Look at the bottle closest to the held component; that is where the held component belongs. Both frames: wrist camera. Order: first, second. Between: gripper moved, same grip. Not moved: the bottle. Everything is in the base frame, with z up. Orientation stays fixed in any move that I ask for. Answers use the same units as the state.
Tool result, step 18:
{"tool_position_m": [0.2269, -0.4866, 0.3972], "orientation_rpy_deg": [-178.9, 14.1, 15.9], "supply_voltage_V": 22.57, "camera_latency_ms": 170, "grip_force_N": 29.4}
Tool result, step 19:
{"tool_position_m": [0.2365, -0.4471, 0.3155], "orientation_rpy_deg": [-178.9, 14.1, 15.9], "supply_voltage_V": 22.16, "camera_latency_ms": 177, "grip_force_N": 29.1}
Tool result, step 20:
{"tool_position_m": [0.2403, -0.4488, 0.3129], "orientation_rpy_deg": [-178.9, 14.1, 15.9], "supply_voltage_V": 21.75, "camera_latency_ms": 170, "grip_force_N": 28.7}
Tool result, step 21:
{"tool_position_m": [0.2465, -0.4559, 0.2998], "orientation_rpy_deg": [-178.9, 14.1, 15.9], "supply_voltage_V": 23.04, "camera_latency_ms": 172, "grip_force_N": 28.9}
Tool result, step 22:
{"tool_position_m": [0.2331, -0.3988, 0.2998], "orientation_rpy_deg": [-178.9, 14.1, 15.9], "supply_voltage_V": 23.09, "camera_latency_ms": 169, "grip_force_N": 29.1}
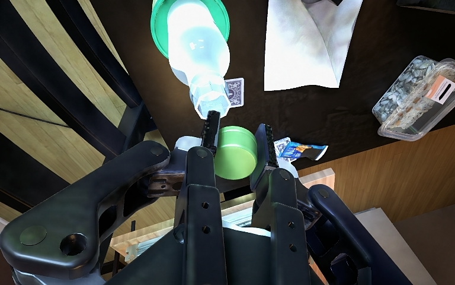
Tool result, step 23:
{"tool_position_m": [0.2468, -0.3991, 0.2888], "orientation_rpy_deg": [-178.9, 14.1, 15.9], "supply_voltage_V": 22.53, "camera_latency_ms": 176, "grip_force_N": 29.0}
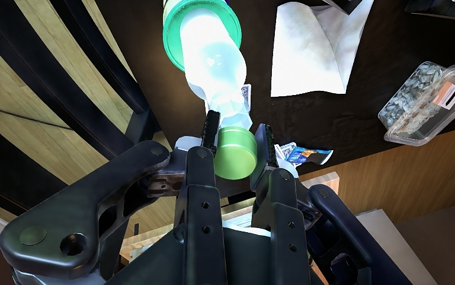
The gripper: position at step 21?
[0.2465, -0.4559, 0.2998]

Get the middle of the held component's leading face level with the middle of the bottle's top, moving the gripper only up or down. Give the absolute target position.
[0.2468, -0.3991, 0.2776]
